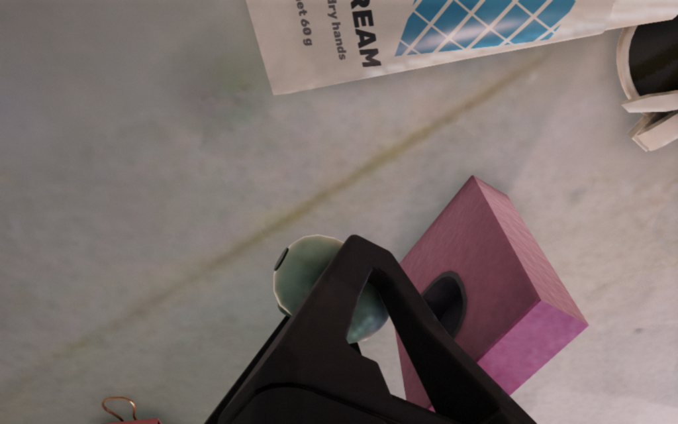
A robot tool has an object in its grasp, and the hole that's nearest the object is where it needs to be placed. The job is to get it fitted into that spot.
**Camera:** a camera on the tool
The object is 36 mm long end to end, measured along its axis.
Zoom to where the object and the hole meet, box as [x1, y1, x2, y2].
[170, 54, 540, 424]
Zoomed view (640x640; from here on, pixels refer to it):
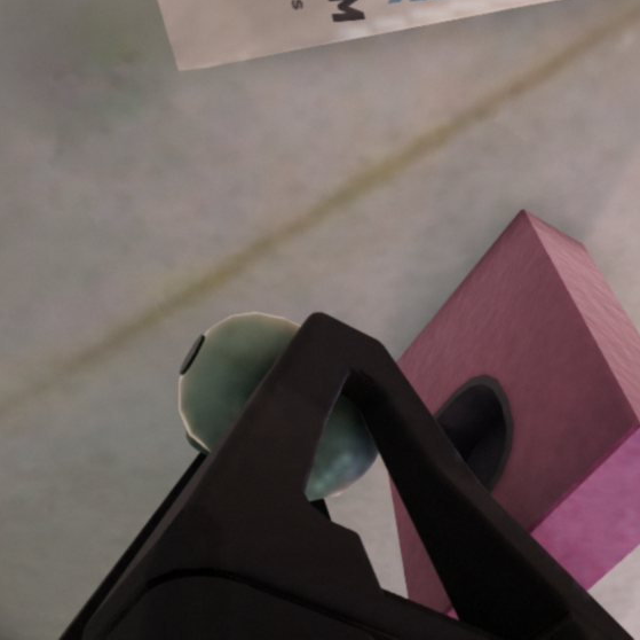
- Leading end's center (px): (370, 455)
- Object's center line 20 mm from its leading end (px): (272, 400)
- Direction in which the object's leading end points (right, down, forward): [0.85, 0.51, 0.16]
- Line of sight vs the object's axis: 70.4°
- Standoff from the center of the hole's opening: 22.5 mm
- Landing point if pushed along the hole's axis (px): (473, 503)
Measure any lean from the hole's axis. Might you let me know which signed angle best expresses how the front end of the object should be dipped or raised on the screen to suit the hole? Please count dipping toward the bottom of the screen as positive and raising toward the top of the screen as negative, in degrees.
-4.3°
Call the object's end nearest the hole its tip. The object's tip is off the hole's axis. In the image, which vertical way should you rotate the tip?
Up
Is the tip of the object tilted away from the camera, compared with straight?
No
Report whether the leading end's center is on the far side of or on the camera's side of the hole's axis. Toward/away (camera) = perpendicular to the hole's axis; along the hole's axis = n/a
Camera's side
